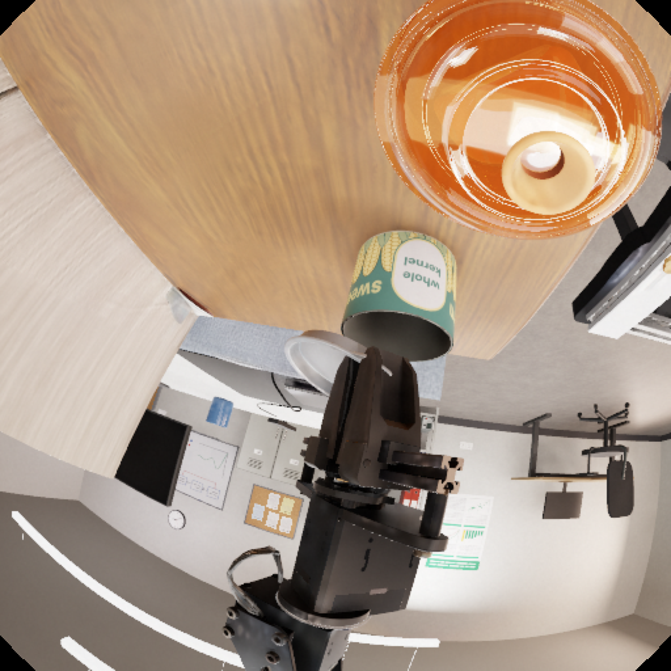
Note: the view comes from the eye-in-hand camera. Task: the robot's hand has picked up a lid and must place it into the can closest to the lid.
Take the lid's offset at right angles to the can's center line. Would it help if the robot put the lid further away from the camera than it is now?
Yes
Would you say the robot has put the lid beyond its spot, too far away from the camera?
No
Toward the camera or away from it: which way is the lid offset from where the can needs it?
Toward
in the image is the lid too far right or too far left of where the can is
too far left
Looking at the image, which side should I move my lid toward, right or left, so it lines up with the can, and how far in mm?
Right, 23.1 mm
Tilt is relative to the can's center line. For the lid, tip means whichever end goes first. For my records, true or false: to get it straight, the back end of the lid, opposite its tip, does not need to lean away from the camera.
False
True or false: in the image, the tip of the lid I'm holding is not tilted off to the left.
True
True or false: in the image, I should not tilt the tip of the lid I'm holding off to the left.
False
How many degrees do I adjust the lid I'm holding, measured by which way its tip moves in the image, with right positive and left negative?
-15°
